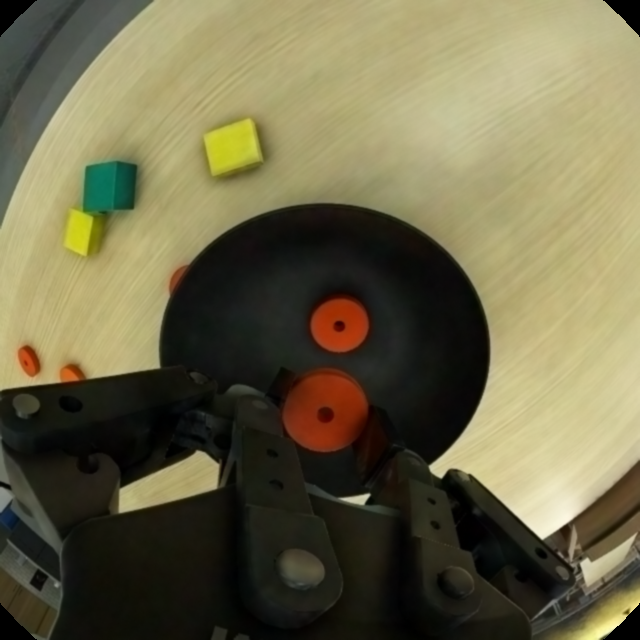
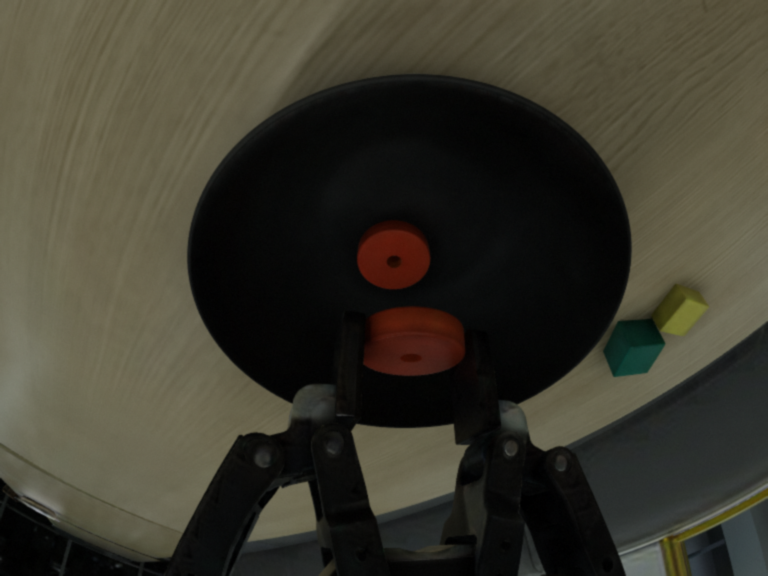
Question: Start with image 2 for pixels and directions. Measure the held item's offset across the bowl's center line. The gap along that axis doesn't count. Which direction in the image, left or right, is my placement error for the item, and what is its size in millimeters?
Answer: Left, 0.8 mm
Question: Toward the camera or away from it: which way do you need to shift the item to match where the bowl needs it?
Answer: Away
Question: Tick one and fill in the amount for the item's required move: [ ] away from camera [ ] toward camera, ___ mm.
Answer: Away from camera, 1.5 mm
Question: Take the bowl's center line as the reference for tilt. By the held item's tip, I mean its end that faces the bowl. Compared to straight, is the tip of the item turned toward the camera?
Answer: Yes
